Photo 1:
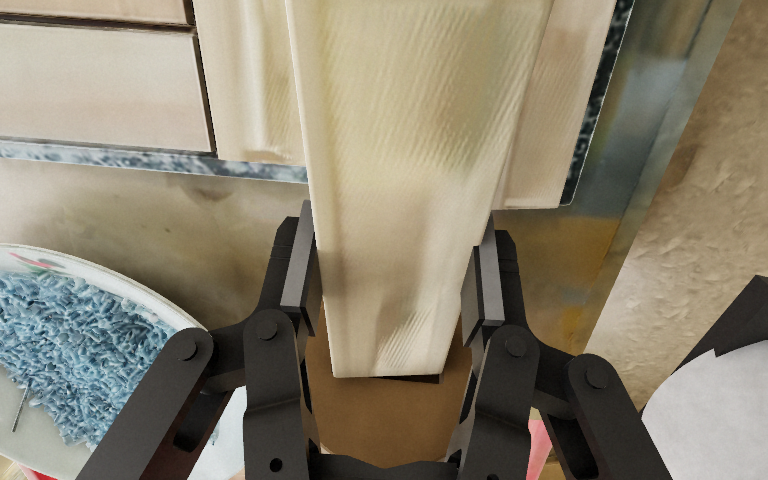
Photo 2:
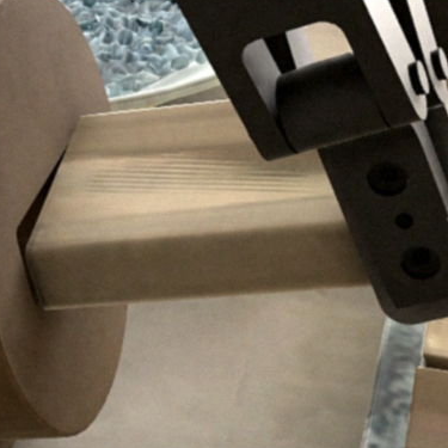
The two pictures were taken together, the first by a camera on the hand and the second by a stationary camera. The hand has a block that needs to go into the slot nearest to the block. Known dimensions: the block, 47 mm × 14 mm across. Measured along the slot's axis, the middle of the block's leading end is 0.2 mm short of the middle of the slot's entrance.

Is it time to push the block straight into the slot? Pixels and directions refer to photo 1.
No. Turn the block 8° clockwise, as seen from its tail end. Then slide it straight in.

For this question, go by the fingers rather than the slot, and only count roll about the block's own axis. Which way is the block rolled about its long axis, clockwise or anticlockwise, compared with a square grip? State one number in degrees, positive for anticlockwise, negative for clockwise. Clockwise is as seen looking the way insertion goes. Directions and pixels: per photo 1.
6
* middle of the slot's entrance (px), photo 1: (388,361)
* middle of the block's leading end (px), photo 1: (387,361)
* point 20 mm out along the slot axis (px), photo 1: (390,338)
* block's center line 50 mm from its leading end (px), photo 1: (392,293)
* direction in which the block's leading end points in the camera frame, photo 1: [-0.03, 0.69, 0.73]
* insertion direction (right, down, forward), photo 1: [-0.04, 0.69, 0.73]
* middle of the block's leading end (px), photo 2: (62,208)
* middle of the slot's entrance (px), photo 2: (60,208)
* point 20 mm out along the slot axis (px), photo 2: (160,199)
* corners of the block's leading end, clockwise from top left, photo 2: (79,113), (97,170), (43,313), (22,251)
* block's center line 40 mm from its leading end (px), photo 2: (266,189)
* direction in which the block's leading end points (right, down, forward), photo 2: [-0.94, 0.10, 0.32]
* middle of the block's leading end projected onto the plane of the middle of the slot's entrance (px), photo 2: (61,208)
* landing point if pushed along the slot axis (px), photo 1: (387,361)

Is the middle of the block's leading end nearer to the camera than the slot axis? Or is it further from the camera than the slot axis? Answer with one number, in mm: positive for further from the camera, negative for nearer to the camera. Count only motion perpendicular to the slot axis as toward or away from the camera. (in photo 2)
0.5
